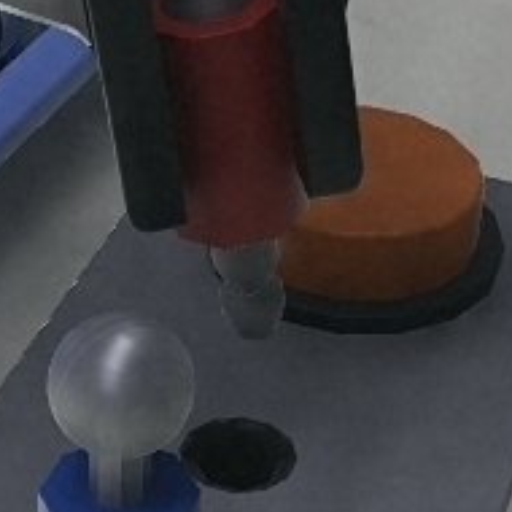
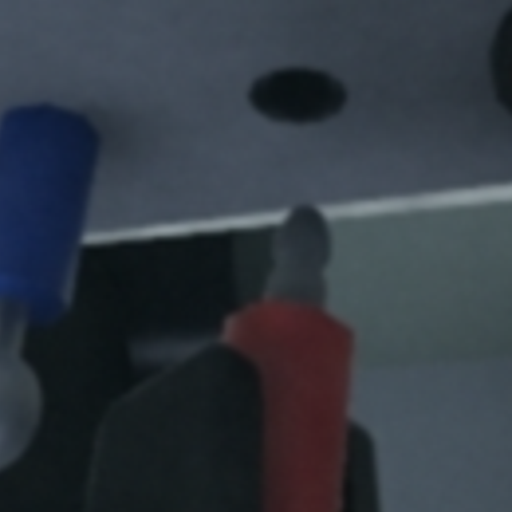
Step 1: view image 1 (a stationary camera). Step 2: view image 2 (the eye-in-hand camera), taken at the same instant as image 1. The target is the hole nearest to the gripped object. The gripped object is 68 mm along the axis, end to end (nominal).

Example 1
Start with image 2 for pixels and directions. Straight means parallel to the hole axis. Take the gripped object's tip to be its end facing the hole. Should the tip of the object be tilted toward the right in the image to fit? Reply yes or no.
no
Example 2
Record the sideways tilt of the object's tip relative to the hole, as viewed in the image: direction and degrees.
Right, 6°
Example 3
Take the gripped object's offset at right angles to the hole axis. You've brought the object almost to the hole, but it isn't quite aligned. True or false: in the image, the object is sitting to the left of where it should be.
False
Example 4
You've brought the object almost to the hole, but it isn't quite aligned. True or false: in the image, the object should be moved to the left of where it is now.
True
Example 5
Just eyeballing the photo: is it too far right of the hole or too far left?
It's too far right.
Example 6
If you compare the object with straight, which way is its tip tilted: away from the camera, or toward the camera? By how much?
Away from the camera, 8 degrees
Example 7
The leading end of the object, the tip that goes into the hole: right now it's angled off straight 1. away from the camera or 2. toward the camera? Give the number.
1
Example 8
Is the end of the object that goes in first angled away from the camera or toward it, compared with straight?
away
